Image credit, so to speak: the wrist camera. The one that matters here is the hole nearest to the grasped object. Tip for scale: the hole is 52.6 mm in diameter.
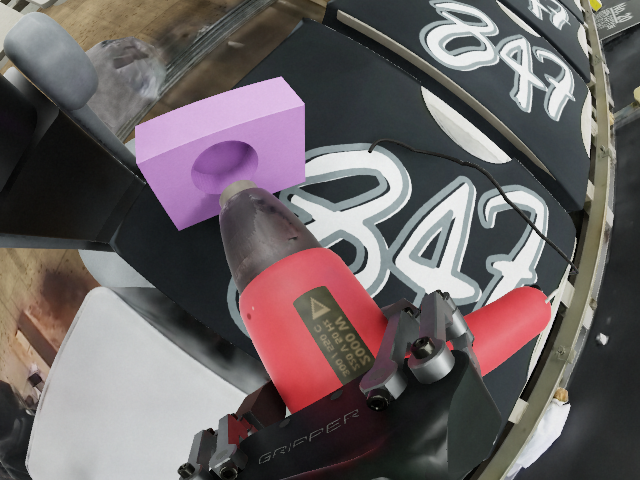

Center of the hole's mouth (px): [225, 169]
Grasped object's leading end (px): [238, 195]
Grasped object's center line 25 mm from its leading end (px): [251, 218]
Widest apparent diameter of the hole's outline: 70 px
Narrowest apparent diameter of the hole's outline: 50 px
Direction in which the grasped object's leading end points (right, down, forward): [-0.52, -0.74, 0.43]
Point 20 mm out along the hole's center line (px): [232, 187]
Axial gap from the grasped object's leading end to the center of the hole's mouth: 14 mm
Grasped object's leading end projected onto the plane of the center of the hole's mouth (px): [233, 182]
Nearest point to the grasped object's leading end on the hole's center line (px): [230, 182]
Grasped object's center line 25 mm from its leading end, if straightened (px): [248, 220]

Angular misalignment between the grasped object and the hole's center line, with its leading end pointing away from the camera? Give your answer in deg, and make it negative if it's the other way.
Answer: 1

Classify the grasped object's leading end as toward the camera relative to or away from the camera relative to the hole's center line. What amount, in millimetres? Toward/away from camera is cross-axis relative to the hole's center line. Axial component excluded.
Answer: Away, 17 mm

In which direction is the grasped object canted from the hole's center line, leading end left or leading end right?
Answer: Left

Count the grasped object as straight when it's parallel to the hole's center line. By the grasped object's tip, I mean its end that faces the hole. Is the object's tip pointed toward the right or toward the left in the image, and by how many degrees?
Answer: Toward the left, 5°
